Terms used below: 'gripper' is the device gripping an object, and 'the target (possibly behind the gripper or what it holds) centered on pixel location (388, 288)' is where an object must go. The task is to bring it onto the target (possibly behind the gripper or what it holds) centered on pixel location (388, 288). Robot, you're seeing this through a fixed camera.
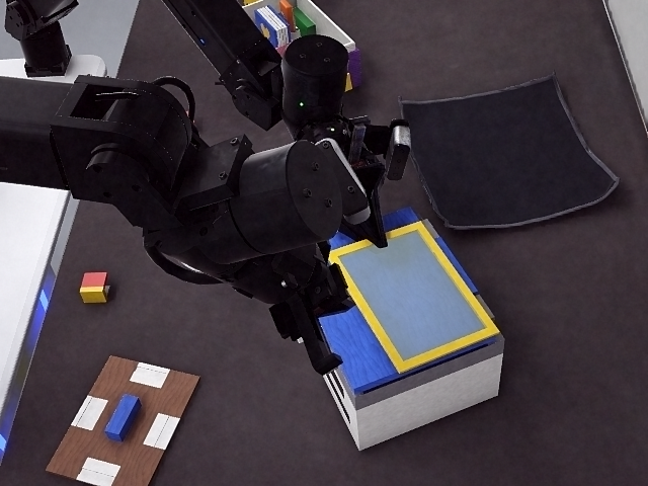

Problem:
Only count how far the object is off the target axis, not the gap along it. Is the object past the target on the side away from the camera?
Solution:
No
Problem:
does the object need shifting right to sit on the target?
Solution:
no
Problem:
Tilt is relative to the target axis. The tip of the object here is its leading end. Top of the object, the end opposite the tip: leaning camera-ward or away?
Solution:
Camera-ward
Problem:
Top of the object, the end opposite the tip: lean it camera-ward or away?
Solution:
Away
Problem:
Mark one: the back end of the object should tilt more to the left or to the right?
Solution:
left
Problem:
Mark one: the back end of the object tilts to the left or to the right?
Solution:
right
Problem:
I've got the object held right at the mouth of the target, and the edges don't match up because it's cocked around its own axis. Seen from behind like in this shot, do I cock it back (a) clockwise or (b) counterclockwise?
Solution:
a
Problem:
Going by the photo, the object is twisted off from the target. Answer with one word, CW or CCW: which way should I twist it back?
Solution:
CW
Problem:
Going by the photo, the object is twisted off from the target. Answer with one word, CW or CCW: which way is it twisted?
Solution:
CCW
